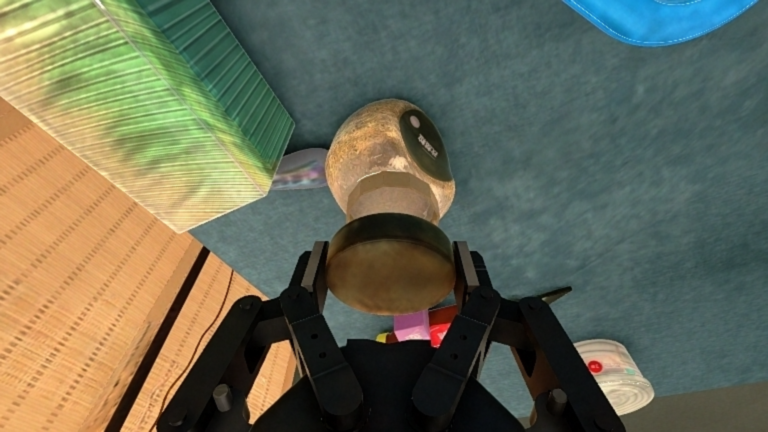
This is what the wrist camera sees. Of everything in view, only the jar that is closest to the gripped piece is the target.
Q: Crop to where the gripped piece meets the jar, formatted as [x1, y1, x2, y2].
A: [250, 110, 510, 370]
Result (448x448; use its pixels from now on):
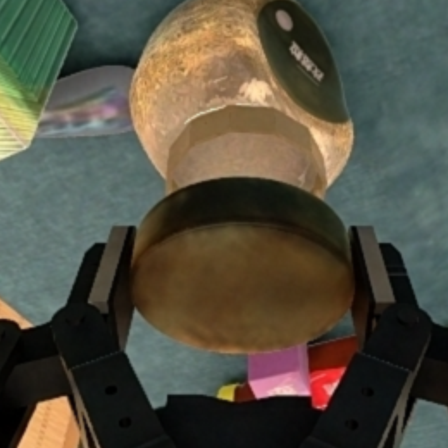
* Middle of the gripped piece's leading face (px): (242, 250)
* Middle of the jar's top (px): (245, 193)
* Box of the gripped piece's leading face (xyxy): [135, 174, 349, 309]
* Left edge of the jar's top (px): (164, 194)
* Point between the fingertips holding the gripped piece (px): (242, 251)
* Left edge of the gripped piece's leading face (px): (136, 249)
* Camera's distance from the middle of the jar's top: 23.2 cm
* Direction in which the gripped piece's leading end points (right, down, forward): [0.02, -0.71, 0.71]
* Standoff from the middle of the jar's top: 36 mm
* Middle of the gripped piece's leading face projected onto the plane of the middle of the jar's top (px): (241, 173)
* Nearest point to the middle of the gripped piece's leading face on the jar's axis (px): (245, 270)
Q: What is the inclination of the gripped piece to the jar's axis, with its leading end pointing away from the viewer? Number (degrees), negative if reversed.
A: -3.7
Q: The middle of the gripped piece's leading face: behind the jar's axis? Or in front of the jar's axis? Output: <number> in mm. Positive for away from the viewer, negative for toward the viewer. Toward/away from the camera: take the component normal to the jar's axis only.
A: -10
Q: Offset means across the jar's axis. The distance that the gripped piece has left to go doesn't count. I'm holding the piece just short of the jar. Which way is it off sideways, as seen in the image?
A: Left.
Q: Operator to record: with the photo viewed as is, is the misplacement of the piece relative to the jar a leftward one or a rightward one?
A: Leftward
